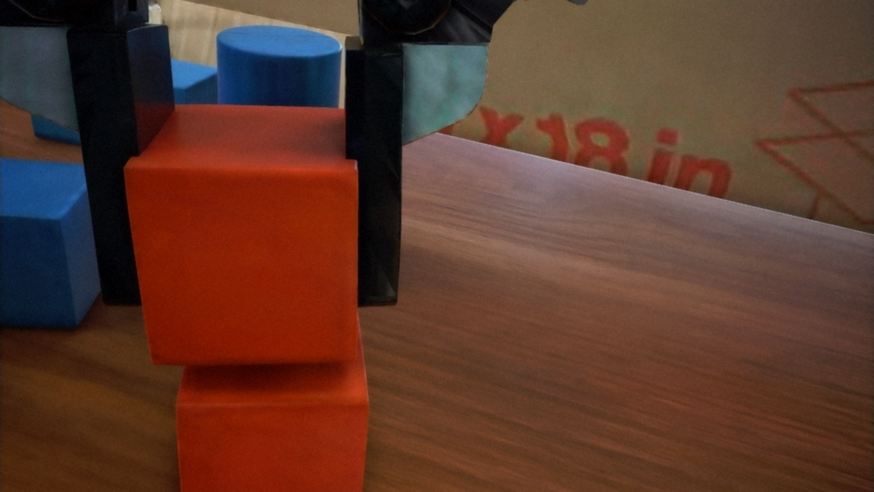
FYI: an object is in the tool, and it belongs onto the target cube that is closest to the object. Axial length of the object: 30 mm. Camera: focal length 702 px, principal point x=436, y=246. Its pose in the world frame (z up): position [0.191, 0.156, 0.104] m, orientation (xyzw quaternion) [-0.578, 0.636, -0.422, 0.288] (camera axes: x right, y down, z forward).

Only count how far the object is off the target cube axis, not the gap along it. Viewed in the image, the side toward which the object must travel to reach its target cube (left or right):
Right
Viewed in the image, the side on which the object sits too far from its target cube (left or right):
Left
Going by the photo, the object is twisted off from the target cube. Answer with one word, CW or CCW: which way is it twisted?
CW
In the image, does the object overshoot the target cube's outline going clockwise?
Yes.
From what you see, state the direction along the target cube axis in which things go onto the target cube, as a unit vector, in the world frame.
[0.00, 0.00, -1.00]
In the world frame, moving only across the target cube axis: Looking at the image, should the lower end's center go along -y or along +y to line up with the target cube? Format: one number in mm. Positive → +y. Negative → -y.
-2
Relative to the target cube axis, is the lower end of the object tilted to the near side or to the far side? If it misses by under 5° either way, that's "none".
none
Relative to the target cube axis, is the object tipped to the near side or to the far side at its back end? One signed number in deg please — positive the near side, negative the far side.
-3
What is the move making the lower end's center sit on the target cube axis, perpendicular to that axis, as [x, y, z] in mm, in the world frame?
[0.7, -1.9, 0.0]
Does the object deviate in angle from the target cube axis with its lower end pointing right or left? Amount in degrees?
Right, 3°
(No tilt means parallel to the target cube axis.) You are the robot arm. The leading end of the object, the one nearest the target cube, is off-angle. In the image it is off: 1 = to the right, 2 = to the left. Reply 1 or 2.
1
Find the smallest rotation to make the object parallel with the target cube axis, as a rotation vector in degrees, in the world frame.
[3, -3, 0]
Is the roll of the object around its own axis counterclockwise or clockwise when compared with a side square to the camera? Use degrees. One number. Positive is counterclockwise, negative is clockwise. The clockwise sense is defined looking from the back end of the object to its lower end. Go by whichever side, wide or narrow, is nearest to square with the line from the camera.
-8
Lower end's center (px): x=266, y=313
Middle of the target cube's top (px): x=277, y=344
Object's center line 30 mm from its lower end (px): x=255, y=134
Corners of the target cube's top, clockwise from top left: x=198, y=294, x=357, y=296, x=370, y=402, x=173, y=407
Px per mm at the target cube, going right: 6.1
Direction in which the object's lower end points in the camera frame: [-0.06, 0.89, 0.45]
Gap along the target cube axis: 7 mm
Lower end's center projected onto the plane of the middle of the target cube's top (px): x=265, y=347
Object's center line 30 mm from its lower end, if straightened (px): x=267, y=138
